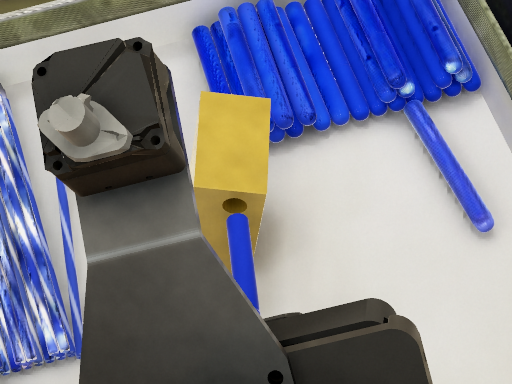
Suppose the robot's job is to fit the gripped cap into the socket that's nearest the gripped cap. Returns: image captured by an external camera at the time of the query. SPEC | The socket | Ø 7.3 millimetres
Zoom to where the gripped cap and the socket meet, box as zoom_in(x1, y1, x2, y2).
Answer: zoom_in(140, 160, 290, 310)
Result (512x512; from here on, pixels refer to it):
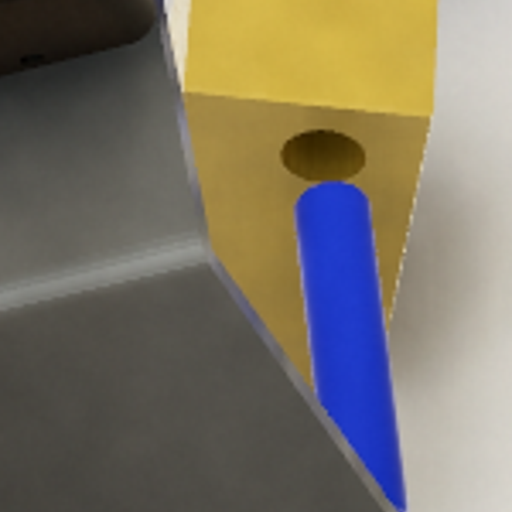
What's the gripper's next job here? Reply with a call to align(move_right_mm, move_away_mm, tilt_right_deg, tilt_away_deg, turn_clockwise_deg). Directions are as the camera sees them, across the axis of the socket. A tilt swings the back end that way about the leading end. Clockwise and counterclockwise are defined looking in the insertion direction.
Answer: align(-0.9, 1.3, -8, 2, 0)
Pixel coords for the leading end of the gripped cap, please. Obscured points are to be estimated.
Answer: x=331, y=204
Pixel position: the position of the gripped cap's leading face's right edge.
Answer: x=369, y=202
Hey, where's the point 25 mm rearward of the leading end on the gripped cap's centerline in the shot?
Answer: x=359, y=436
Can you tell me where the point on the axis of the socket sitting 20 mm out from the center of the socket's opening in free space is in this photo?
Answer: x=312, y=343
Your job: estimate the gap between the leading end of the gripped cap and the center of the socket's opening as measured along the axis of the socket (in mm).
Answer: 6.2 mm
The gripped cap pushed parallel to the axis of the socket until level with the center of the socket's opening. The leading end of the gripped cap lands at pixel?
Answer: x=334, y=147
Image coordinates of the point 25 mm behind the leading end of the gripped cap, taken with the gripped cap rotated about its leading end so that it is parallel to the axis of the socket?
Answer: x=318, y=443
